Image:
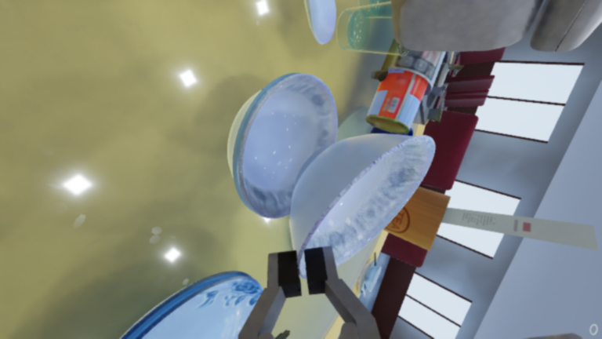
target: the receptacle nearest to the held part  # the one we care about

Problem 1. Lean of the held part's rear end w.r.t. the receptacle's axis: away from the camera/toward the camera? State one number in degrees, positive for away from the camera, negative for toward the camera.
-5
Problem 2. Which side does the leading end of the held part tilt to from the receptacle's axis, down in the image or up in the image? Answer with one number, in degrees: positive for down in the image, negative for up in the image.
-19
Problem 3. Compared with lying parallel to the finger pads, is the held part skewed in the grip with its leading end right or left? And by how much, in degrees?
Left, 30 degrees
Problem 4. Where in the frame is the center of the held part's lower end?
[322, 171]
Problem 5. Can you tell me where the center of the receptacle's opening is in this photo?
[299, 151]
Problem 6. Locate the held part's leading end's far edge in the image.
[337, 176]
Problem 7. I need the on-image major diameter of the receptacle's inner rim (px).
144 px
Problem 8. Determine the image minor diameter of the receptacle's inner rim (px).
85 px
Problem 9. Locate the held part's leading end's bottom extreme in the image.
[303, 196]
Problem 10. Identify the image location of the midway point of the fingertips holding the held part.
[300, 252]
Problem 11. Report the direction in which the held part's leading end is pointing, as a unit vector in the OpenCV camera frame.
[-0.58, -0.59, 0.56]
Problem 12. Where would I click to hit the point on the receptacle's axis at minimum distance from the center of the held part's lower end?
[324, 159]
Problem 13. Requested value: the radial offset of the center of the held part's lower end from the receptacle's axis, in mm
8.8 mm
